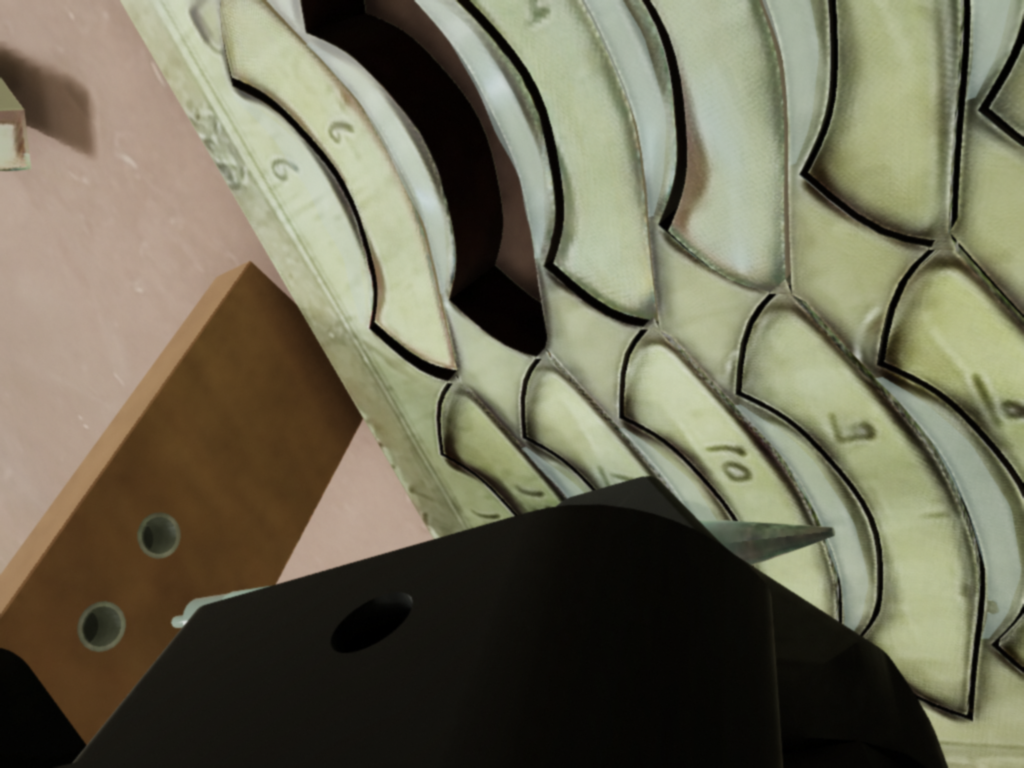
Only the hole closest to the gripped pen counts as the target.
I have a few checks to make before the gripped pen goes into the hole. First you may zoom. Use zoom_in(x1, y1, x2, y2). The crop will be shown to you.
zoom_in(20, 510, 210, 700)
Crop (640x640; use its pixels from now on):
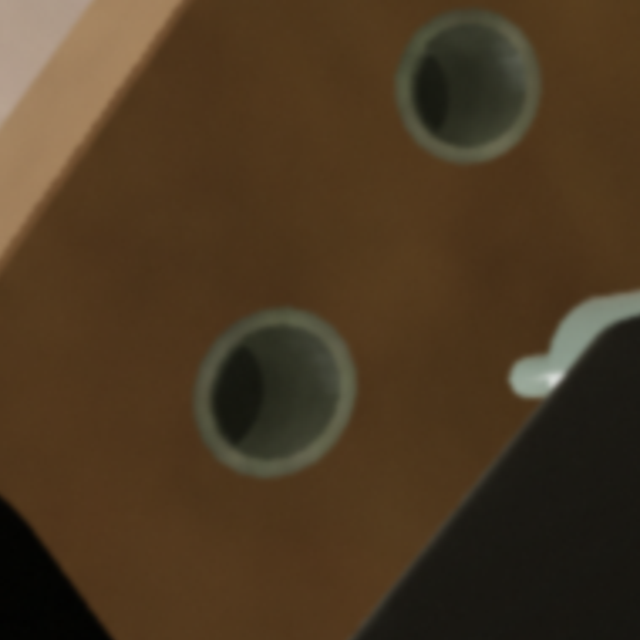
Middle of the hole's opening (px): (276, 391)
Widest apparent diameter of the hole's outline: 141 px
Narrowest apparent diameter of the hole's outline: 125 px
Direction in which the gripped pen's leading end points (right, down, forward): [-0.83, 0.22, 0.51]
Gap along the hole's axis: 35 mm
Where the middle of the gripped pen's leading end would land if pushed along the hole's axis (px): (232, 391)
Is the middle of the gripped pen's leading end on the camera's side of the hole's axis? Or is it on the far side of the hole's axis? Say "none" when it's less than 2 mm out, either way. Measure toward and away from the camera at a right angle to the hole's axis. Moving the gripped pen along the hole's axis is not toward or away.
Camera's side
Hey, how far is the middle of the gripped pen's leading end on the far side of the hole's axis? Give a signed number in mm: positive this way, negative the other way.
-3
